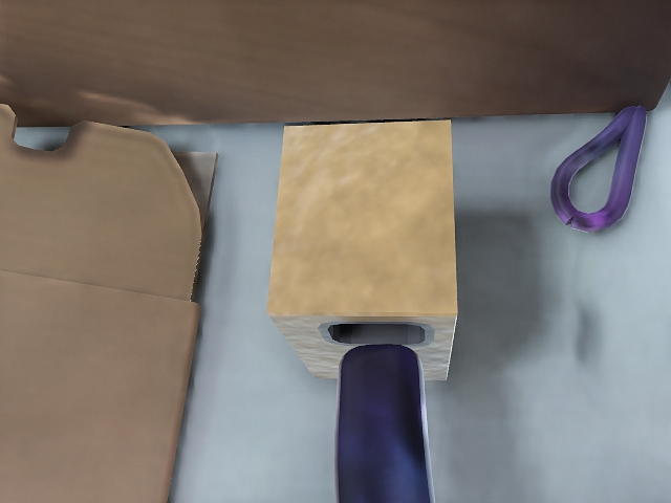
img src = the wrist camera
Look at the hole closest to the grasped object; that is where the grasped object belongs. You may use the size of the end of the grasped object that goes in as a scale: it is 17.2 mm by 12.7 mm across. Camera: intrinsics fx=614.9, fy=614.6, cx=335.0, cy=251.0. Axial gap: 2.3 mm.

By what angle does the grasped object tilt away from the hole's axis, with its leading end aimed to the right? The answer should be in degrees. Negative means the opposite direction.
-3
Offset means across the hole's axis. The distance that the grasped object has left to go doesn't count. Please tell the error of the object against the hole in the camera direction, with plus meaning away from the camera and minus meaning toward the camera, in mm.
+3 mm
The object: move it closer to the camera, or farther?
Closer
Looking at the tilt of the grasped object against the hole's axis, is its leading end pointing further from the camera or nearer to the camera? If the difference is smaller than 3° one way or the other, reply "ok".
Further
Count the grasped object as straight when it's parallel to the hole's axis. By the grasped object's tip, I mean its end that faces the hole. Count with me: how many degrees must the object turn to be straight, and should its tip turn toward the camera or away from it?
7 degrees, toward the camera.
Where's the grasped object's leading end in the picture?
(379, 350)
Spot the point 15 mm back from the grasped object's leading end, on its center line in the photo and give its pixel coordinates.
(382, 424)
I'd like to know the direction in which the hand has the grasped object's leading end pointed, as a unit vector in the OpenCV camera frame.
[0.00, -0.86, 0.52]
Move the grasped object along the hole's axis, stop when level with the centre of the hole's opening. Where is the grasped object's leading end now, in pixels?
(379, 339)
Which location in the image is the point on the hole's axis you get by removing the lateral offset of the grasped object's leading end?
(376, 345)
